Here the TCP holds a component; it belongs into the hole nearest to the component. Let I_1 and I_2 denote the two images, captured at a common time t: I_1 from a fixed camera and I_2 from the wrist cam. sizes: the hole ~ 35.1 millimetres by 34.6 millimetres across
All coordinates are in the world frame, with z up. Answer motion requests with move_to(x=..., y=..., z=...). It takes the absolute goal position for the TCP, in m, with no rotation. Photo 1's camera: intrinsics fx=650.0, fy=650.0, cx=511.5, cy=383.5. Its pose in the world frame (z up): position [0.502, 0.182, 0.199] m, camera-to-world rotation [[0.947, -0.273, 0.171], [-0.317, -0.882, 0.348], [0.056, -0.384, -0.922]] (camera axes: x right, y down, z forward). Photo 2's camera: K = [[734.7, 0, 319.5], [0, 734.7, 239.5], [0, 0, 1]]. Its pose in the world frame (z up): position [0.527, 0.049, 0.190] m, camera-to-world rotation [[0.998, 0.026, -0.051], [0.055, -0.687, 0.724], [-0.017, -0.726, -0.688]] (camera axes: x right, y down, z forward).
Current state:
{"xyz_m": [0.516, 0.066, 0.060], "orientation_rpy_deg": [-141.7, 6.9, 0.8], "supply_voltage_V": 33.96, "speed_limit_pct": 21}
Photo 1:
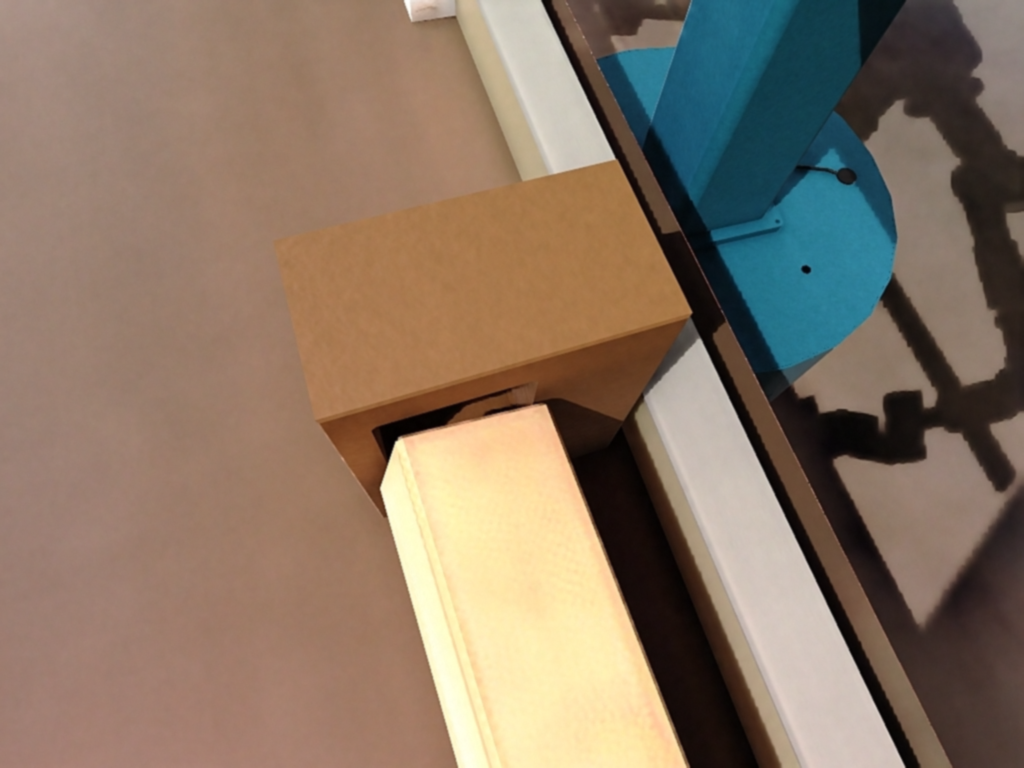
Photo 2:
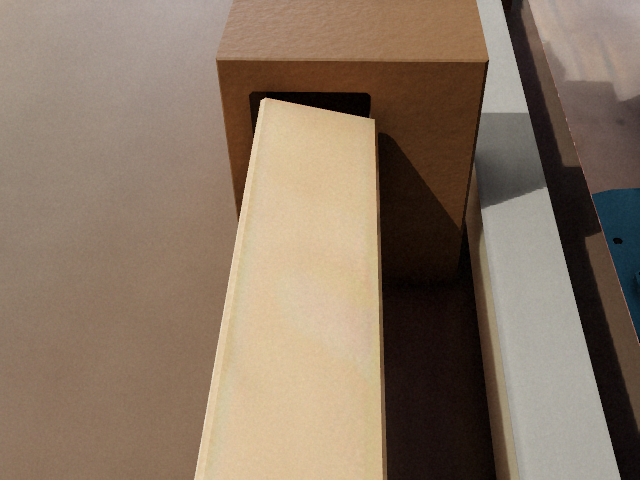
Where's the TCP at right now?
[0.516, 0.066, 0.060]

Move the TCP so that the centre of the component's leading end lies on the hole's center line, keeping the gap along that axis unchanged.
move_to(x=0.517, y=0.066, z=0.062)

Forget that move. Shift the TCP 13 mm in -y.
move_to(x=0.516, y=0.053, z=0.060)

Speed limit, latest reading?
21%
